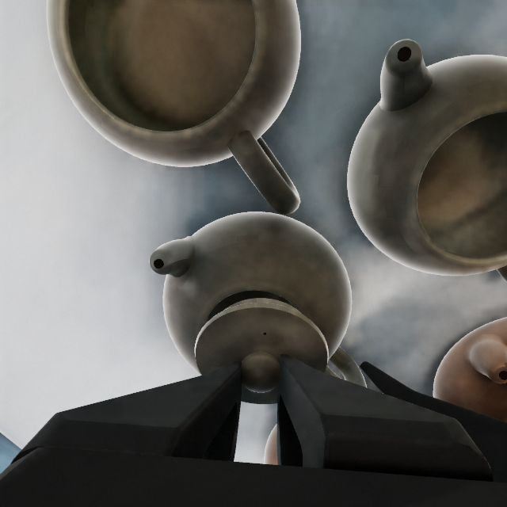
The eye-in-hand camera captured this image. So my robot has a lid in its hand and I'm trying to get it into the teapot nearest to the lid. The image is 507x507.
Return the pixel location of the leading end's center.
x=261, y=338
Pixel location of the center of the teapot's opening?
x=255, y=336
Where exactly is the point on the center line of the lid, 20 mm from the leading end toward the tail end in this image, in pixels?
x=259, y=382
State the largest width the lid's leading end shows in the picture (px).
102 px
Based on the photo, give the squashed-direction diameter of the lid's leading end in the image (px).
77 px
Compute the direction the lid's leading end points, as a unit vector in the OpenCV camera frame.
[0.05, -0.49, 0.87]
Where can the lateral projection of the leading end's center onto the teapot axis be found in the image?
x=254, y=350
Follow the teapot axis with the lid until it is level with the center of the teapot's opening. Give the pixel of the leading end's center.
x=262, y=324
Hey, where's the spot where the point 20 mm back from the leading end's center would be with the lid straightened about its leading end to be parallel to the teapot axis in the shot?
x=260, y=376
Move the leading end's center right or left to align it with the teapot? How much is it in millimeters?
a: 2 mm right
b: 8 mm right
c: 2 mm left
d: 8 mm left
c
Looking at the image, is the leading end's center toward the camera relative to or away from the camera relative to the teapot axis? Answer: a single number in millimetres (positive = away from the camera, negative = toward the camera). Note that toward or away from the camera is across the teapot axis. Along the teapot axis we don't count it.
-6
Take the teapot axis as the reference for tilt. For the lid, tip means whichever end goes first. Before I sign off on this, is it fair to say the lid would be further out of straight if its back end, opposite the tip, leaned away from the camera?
Yes
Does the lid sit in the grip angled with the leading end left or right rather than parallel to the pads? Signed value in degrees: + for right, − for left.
-1.0
